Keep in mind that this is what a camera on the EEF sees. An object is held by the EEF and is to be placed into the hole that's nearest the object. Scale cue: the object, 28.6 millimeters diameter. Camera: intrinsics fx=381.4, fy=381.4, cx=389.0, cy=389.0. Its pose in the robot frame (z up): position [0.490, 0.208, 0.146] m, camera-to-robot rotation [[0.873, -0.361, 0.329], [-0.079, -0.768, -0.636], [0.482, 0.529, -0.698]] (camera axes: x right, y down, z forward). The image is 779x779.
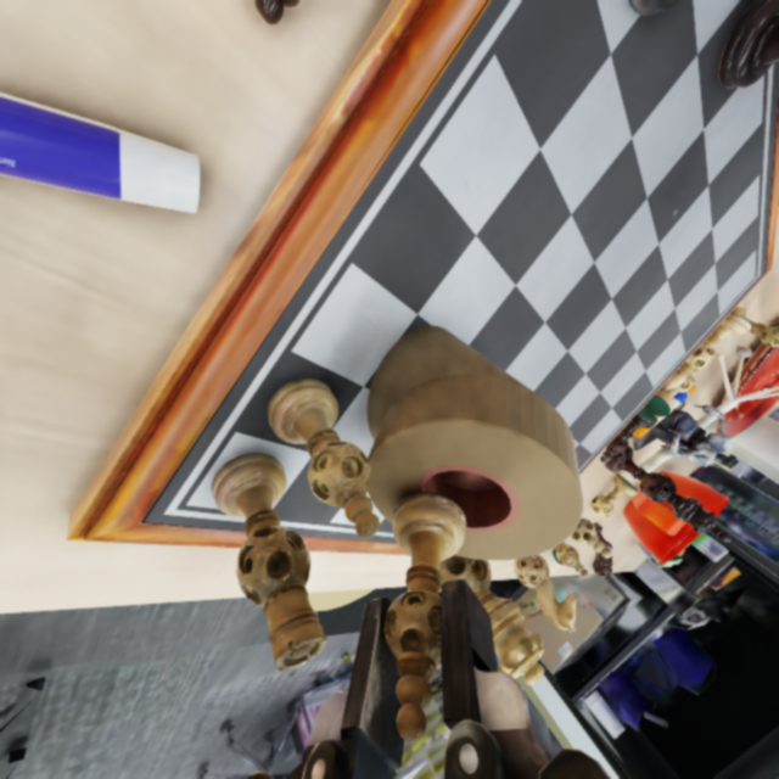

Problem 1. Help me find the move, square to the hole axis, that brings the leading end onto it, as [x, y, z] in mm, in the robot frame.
[9.7, 10.2, 8.7]
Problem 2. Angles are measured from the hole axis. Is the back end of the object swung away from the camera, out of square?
No
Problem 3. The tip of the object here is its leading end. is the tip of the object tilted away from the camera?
yes
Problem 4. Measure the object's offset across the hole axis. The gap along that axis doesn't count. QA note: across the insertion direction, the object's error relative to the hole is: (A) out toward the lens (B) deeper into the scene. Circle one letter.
B
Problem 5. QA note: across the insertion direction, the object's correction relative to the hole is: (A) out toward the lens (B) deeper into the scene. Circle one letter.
A
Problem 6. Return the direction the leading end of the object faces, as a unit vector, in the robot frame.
[0.60, -0.17, -0.78]
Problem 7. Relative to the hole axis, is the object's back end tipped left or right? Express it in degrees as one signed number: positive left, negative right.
-6
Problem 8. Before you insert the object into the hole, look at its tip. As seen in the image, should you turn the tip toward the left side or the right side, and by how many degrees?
The right side, 6 degrees
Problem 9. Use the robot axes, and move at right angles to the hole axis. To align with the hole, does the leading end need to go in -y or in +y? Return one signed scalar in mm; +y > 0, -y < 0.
+10.2
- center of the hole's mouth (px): (465, 500)
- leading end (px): (429, 517)
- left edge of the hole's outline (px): (421, 490)
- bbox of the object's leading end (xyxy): [393, 490, 466, 542]
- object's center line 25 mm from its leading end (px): (424, 575)
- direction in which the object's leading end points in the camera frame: [0.16, -0.50, 0.85]
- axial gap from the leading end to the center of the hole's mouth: 3.2 mm
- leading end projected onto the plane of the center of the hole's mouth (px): (430, 510)
